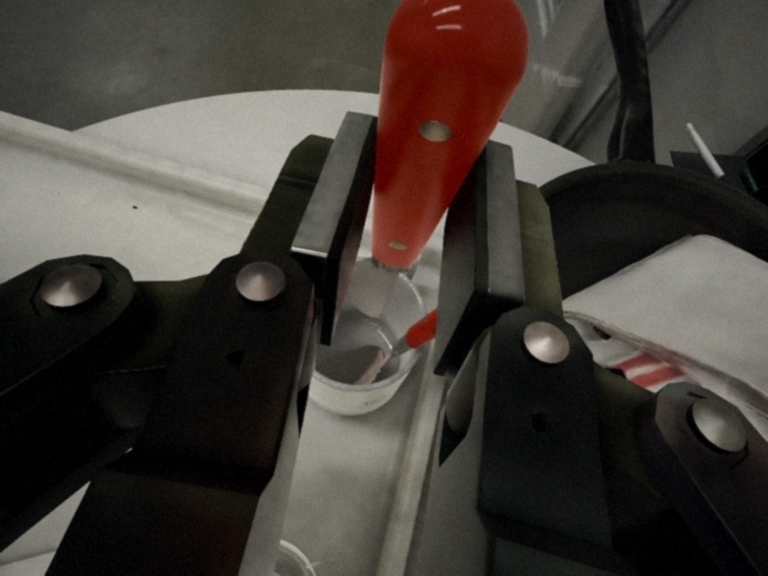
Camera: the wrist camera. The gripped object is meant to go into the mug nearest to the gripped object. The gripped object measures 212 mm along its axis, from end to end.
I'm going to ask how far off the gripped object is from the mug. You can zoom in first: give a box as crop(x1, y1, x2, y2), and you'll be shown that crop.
crop(160, 160, 460, 460)
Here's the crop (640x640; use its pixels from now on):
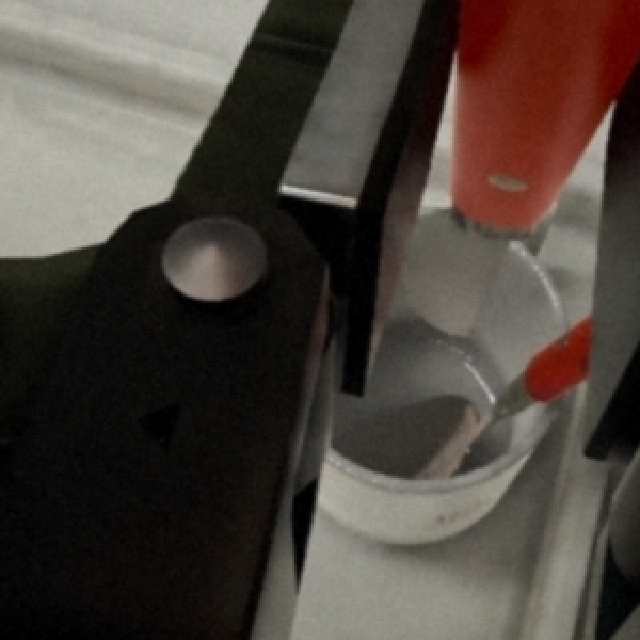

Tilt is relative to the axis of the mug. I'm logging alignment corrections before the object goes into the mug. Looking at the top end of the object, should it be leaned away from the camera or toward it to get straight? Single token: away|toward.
away

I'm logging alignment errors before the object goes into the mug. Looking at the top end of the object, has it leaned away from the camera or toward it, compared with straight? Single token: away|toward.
toward

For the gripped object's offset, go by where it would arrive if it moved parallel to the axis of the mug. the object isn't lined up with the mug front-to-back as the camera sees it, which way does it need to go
back, away from the camera

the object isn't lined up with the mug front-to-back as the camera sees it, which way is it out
forward, toward the camera

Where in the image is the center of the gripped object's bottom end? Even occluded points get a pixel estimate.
[448, 331]

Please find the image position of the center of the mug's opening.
[423, 340]

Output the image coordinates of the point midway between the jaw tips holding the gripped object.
[549, 28]

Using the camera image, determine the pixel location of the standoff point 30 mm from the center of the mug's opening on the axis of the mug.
[429, 299]

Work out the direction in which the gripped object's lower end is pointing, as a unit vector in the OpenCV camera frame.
[-0.07, 0.22, 0.97]

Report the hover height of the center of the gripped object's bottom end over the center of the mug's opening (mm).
14.4 mm

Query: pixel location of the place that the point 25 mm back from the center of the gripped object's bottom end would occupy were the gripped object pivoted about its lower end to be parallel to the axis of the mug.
[457, 295]
